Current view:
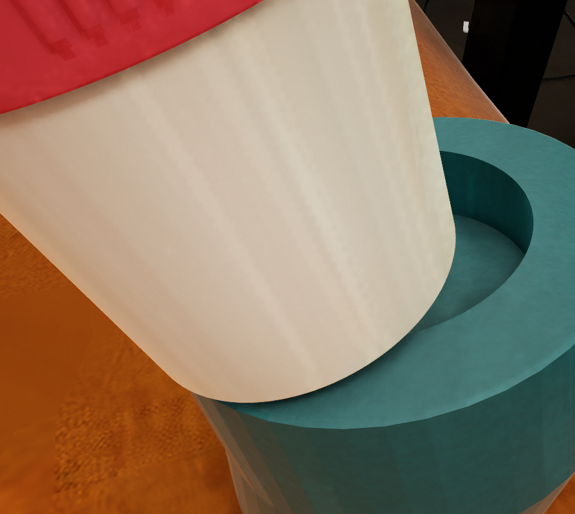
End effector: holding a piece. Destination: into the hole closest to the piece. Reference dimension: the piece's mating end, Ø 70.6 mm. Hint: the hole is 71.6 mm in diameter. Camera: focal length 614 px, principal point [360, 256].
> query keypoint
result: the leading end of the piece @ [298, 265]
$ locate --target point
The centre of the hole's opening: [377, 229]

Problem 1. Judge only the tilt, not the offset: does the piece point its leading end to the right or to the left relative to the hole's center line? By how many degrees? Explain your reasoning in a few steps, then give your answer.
Leading end at [298, 265]
50 mm back along its center line: [181, 53]
If it were straight, that would be at [215, 36]
The difference has a component of 36.1 px to the left
At about 6.19 px/mm, that's 36.1 / 6.19 = 5.8 mm
Its back end leans asin(5.8 / 50) = 7° that way, so its leading end points to the right
Answer: 7° right

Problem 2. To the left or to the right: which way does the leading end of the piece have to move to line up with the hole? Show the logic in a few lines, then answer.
Leading end at [298, 265], hole at [377, 229]
Gap along the axis ≈ 6.6 mm
Pushed straight in, it lands at [306, 288]
Its miss has a component of 85.0 px to the left
Scale that way ≈ 4.36 px/mm
Offset = 85.0 / 4.36 = 19.5 mm
Answer: right

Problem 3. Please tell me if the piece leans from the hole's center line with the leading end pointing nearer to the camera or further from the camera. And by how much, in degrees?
2° further

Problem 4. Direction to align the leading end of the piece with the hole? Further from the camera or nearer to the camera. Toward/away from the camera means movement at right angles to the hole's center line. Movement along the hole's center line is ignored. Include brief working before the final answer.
Leading end at [298, 265], hole at [377, 229]
Gap along the axis ≈ 6.6 mm
Pushed straight in, it lands at [306, 288]
Its miss has a component of 36.4 px nearer to the camera
Scale that way ≈ 2.67 px/mm
Offset = 36.4 / 2.67 = 13.6 mm
Answer: further

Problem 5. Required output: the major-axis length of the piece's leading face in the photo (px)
327

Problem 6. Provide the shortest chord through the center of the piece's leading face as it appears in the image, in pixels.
206

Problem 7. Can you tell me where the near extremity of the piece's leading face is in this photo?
[324, 390]

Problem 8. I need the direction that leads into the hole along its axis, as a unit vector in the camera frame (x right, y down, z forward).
[0.21, 0.76, 0.62]

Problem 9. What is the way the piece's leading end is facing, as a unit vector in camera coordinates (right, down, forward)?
[0.31, 0.69, 0.65]
